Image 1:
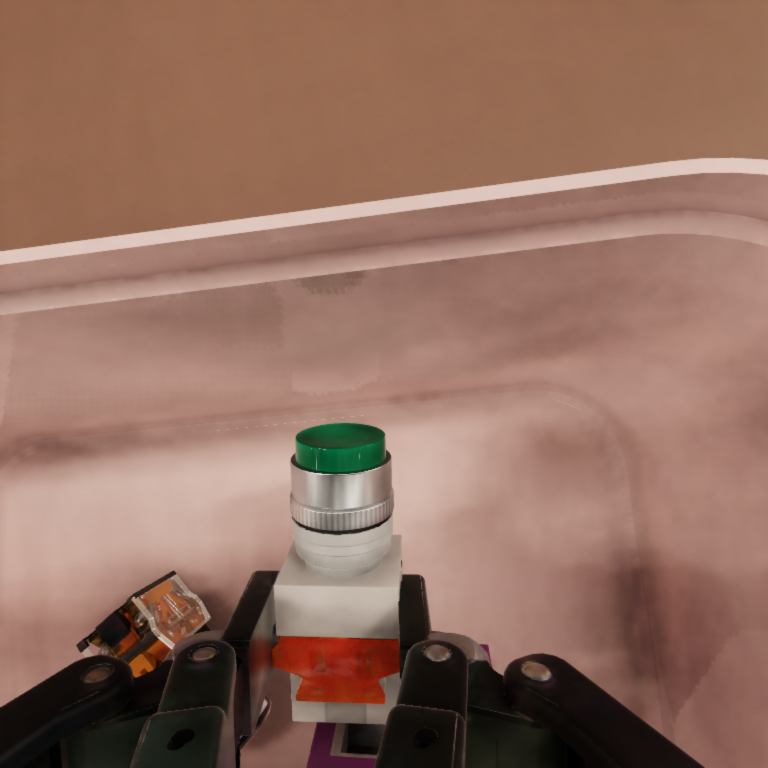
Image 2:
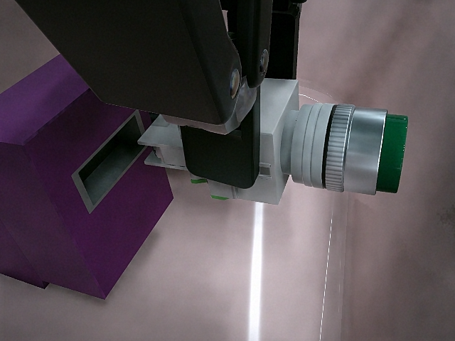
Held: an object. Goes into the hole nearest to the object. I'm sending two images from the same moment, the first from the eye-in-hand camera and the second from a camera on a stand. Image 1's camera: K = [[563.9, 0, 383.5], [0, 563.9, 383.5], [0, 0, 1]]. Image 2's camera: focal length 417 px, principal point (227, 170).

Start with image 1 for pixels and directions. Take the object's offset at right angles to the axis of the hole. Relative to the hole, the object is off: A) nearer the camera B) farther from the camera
A

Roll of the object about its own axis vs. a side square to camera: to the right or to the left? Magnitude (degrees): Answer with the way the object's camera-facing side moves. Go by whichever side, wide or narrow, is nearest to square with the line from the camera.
8° left

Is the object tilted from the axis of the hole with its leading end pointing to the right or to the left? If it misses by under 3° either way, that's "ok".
ok

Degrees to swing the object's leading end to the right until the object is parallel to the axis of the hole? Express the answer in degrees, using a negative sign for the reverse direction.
-1

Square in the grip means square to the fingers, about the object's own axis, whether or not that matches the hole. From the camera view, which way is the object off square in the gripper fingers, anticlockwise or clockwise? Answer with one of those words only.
clockwise

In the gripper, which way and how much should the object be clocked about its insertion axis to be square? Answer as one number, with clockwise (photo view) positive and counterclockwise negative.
-3°

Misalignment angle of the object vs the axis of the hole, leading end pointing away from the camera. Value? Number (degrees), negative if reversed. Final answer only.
0

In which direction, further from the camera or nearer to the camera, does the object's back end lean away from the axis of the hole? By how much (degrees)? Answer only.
0°

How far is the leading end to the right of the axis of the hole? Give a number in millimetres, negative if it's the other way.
-15.7

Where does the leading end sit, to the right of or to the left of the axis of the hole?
left
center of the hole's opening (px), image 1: (402, 735)
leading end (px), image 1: (348, 709)
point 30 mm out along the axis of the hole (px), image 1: (403, 646)
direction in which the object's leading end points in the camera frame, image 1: [0.01, 0.98, 0.20]
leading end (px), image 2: (161, 128)
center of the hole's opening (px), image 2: (115, 158)
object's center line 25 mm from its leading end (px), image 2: (224, 135)
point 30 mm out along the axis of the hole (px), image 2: (190, 169)
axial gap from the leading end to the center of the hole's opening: 11.4 mm
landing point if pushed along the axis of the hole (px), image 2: (134, 125)
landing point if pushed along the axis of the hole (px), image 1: (348, 743)

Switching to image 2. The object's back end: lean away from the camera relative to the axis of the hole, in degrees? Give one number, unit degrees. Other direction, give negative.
1

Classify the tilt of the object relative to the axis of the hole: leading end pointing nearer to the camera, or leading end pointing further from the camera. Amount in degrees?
1° nearer
